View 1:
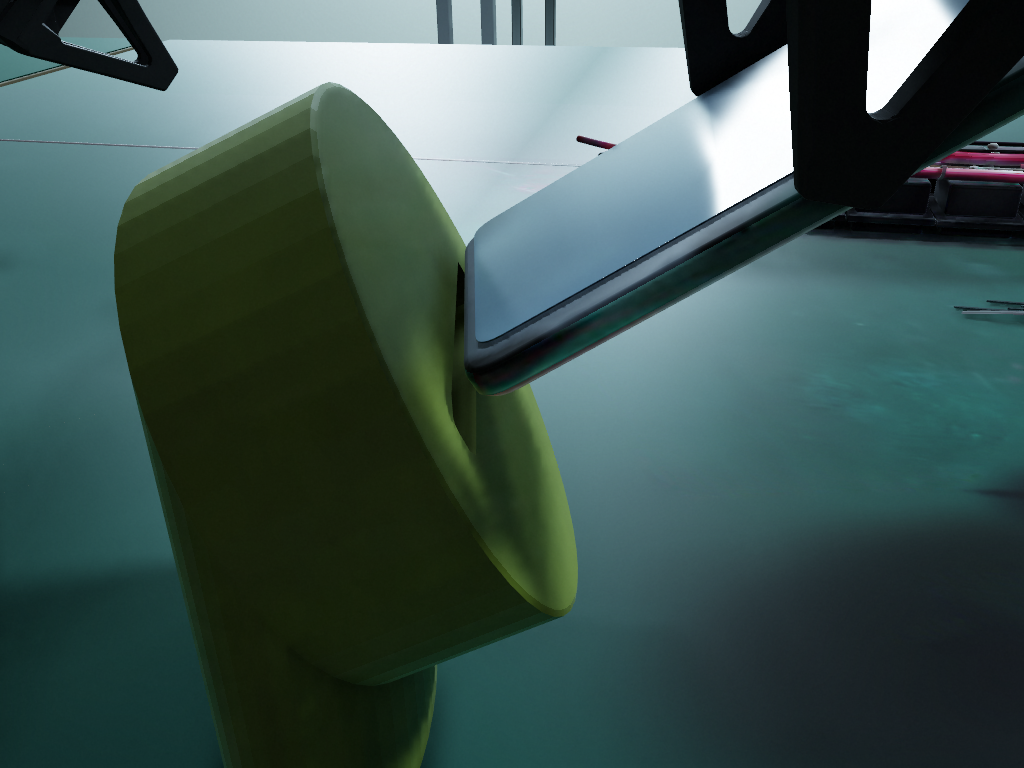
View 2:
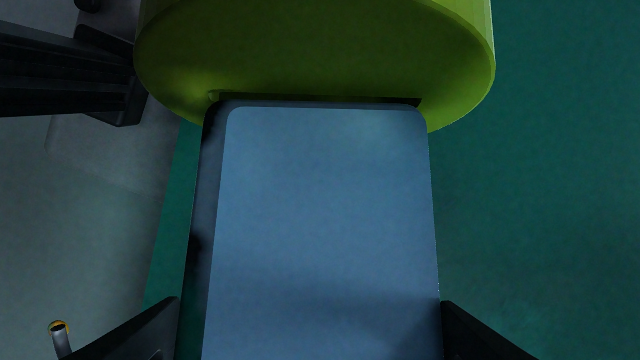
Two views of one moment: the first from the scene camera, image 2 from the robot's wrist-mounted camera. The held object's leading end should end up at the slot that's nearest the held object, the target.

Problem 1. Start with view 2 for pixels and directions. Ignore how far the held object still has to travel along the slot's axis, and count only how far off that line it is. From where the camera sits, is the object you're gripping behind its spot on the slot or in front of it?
In front
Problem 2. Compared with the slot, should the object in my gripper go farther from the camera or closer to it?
It should go farther from the camera.
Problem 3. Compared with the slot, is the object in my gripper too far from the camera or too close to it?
It's too close to the camera.
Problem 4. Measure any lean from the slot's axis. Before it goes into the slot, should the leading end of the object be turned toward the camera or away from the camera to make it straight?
toward
